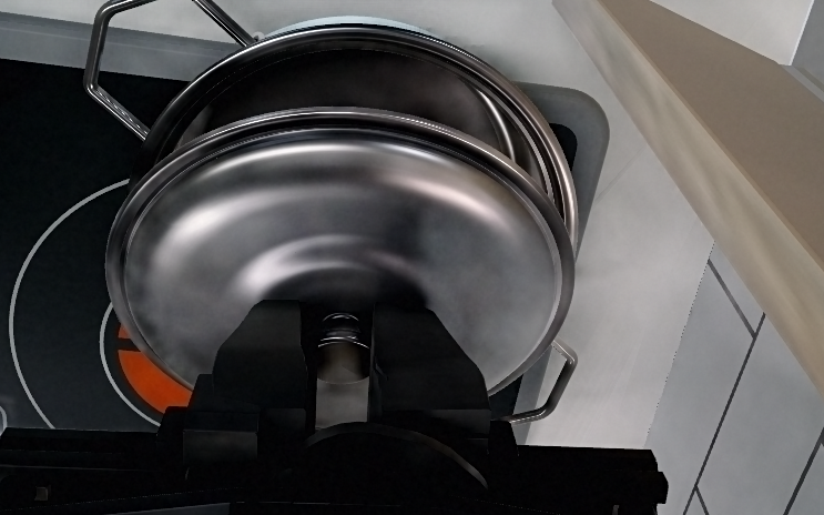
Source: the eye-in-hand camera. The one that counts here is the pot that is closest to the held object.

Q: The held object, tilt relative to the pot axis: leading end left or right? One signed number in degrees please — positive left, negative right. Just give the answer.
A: -1
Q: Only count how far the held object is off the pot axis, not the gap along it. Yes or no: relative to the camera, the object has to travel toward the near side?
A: No
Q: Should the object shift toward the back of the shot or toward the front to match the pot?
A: Toward the back
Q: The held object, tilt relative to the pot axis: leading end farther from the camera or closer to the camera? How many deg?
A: 16° closer
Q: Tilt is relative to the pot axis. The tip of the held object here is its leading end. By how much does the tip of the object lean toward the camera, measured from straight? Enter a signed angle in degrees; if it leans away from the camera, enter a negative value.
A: 16°
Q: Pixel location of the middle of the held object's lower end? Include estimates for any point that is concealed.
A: (343, 291)
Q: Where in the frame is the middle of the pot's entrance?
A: (354, 247)
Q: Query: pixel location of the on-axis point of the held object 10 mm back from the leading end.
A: (341, 330)
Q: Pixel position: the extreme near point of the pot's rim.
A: (353, 40)
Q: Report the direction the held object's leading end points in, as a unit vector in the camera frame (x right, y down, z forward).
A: [-0.02, -0.72, 0.70]
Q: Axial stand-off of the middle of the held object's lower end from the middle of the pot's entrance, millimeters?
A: 25.1 mm
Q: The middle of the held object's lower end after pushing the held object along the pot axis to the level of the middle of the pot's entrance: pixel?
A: (343, 231)
